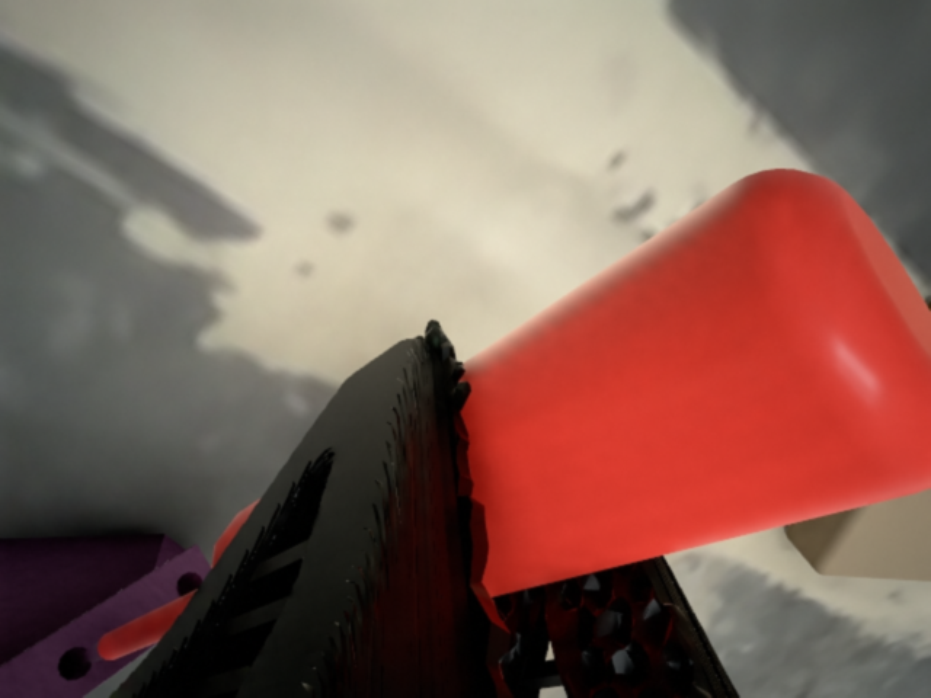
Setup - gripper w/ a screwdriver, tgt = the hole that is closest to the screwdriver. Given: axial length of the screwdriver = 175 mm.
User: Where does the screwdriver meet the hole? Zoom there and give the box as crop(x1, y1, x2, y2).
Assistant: crop(20, 548, 170, 698)
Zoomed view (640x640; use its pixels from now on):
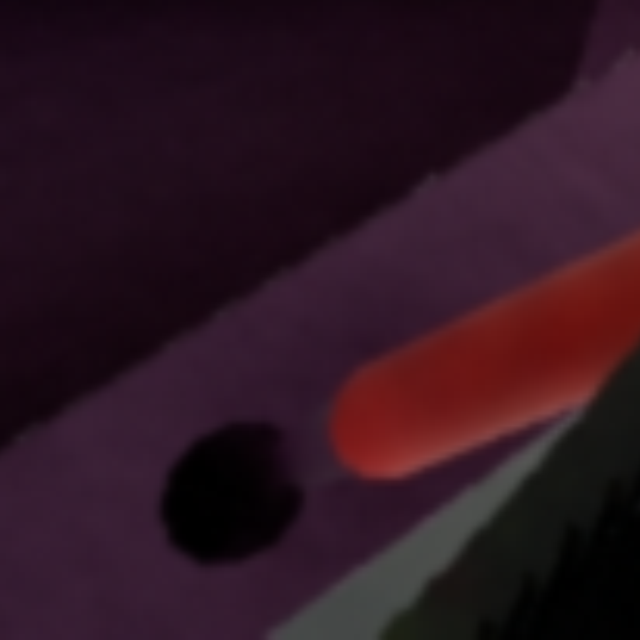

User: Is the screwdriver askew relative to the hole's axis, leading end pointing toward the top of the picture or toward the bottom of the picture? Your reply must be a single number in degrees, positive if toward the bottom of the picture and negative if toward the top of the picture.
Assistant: 0

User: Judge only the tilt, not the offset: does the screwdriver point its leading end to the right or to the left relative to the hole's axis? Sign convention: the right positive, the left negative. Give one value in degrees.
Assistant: -1

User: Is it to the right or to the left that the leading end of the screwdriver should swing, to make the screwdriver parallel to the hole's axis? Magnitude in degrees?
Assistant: 1° right

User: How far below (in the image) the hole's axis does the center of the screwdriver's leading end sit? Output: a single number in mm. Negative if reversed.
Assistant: -1.2

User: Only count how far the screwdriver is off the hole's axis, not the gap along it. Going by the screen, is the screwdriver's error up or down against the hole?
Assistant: The error is up on the screen.

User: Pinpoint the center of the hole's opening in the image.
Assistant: [235, 491]

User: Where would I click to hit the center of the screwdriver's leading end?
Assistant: [306, 453]

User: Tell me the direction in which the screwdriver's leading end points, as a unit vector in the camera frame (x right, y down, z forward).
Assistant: [-0.67, 0.43, 0.61]

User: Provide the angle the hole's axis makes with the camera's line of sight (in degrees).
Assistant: 14

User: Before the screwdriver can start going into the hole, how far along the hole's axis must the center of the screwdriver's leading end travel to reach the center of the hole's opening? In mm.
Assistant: Hard to tell from nearly end-on: about 2 to 23 mm. A side view would help.

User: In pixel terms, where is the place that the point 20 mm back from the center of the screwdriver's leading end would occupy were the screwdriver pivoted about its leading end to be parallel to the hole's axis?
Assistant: [420, 400]
